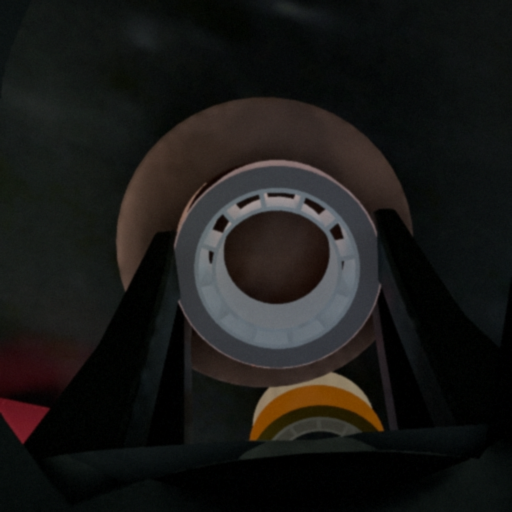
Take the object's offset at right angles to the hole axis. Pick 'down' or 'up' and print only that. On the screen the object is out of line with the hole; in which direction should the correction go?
down
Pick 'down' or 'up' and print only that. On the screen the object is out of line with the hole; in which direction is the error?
up
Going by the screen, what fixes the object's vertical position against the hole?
Bring it lower
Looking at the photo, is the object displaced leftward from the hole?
No
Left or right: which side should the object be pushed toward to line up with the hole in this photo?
left
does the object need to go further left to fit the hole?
yes
